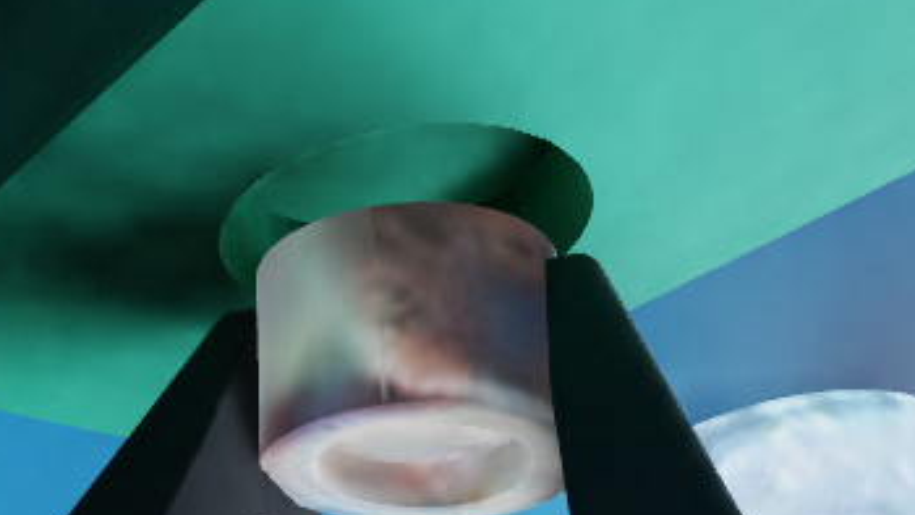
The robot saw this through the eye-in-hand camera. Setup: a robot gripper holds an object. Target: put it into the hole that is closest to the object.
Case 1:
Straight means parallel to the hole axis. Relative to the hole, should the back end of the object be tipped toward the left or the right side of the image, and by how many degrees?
Toward the right side, 4.6 degrees
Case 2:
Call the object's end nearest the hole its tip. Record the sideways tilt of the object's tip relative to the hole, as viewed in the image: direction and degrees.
Right, 4.6°
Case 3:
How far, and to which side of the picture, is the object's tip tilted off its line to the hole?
4.6° to the right
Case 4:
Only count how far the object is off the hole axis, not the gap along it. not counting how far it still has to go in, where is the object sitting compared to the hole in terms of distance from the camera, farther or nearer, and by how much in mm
farther, 0.8 mm
